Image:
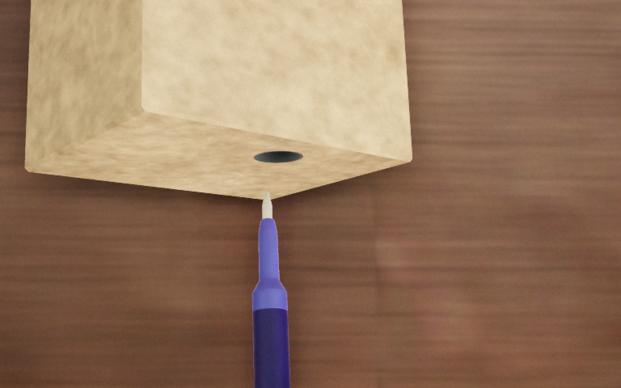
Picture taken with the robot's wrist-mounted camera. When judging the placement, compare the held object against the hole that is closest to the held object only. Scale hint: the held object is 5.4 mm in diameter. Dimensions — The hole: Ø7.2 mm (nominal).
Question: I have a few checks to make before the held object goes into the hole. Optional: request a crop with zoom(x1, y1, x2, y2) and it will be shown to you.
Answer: zoom(140, 98, 430, 388)
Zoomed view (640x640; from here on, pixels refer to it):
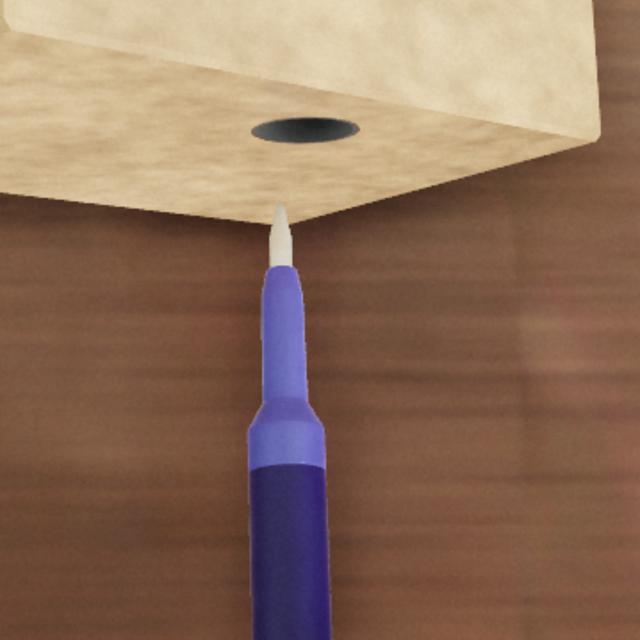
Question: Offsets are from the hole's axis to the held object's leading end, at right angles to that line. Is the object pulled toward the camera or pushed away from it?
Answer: pushed
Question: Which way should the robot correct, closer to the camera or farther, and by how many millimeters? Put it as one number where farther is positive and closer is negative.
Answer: -2.7 mm
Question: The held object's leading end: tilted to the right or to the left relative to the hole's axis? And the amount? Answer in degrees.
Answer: 0.1 degrees left
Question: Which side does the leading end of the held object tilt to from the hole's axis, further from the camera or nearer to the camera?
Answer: further
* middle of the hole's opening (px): (305, 130)
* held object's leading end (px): (279, 206)
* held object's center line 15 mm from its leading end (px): (285, 403)
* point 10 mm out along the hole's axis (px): (309, 265)
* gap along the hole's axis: 5.0 mm
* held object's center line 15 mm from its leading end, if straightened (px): (285, 410)
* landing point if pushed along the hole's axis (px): (277, 140)
